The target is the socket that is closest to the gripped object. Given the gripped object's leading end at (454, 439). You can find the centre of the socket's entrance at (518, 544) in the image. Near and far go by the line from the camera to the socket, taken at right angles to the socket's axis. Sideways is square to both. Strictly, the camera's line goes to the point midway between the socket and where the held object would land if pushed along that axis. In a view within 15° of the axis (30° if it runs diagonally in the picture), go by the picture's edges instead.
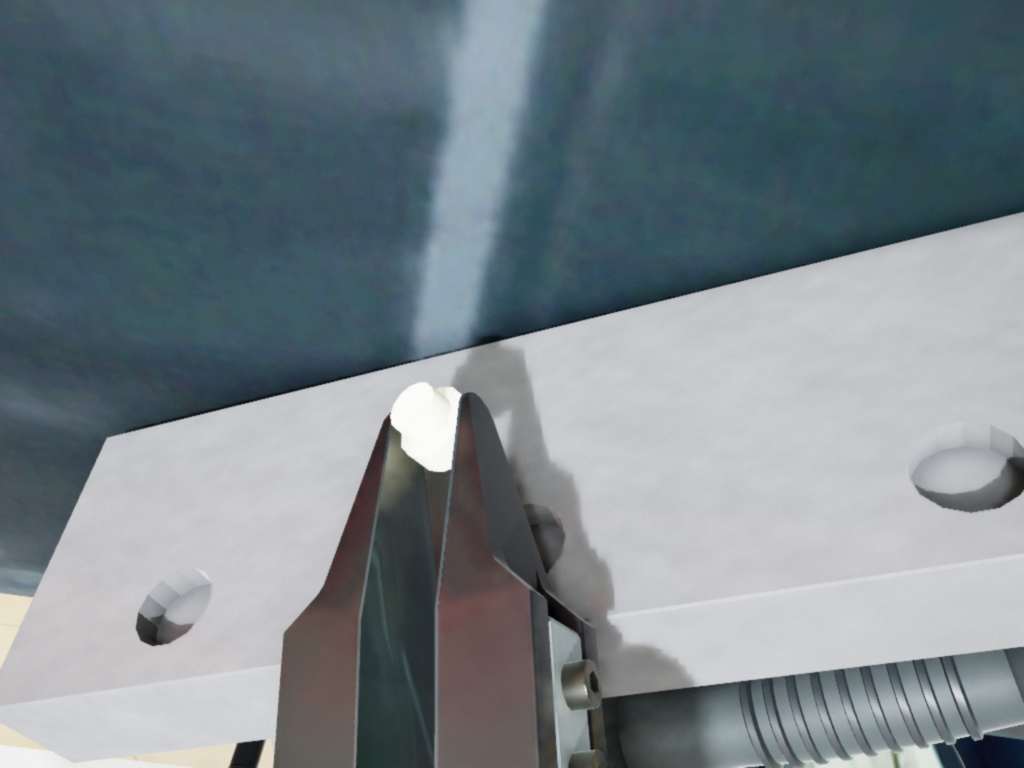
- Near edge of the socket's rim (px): (540, 578)
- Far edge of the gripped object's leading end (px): (440, 417)
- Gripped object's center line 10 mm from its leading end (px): (411, 405)
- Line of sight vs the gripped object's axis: 51 degrees
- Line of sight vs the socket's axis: 39 degrees
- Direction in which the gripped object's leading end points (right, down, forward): [0.57, 0.52, 0.64]
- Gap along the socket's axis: 23 mm
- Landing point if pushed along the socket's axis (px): (507, 523)
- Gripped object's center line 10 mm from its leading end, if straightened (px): (426, 396)
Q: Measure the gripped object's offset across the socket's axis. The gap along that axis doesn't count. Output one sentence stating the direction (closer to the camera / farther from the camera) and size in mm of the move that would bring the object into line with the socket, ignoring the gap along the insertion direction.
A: Move it 5 mm closer to the camera.
